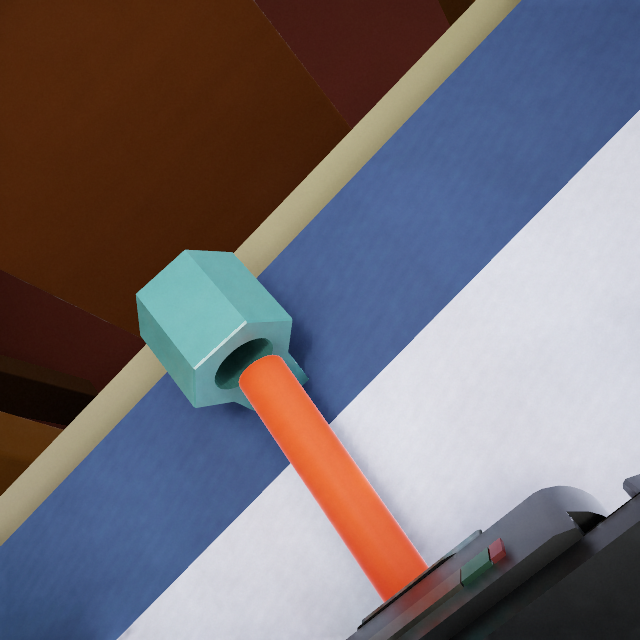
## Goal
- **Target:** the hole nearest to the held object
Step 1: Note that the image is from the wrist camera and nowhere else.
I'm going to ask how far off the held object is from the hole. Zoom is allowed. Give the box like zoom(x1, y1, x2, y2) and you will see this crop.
zoom(150, 310, 390, 550)
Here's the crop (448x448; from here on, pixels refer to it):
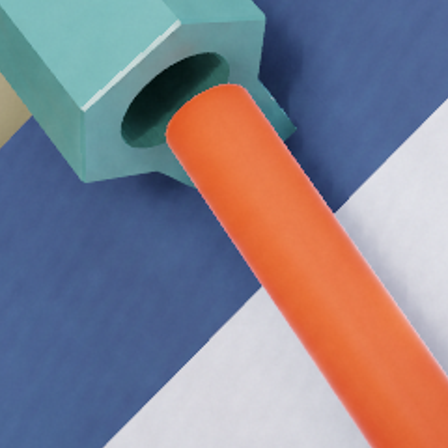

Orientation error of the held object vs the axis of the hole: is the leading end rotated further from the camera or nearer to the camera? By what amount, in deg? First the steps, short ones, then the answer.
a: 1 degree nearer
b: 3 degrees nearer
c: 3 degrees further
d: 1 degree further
Leading end at [203, 111]
30 mm back along its center line: [328, 293]
If it were straight, that would be at [342, 278]
The difference has a component of 3.8 px further from the camera
At about 2.61 px/mm, that's 3.8 / 2.61 = 1.5 mm
Its tail end leans asin(1.5 / 30) = 3° that way, so its leading end points nearer to the camera
=> b

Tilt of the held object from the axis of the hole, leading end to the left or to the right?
Right

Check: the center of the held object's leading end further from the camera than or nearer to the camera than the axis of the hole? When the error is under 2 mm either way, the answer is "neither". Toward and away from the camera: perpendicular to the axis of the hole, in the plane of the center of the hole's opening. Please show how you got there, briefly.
Leading end at [203, 111], hole at [176, 101]
Gap along the axis ≈ 1.8 mm
Pushed straight in, it lands at [195, 102]
Its miss has a component of 13.4 px further from the camera
Scale that way ≈ 3.57 px/mm
Offset = 13.4 / 3.57 = 3.8 mm
=> Further

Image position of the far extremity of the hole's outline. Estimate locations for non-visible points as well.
[195, 124]

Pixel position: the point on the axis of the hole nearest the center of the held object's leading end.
[184, 110]
